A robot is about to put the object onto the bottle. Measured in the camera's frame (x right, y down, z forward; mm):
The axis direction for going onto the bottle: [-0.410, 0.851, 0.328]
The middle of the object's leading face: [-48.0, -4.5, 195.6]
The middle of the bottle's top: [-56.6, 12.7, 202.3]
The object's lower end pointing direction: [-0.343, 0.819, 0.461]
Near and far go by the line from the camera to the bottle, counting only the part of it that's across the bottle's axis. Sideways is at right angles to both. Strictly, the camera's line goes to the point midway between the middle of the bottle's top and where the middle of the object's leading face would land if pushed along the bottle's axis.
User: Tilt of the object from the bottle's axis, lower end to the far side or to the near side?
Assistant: far side
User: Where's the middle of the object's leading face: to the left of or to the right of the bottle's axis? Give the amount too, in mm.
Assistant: right, 0.3 mm
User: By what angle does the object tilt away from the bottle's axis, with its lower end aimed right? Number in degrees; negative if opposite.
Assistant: 4.6
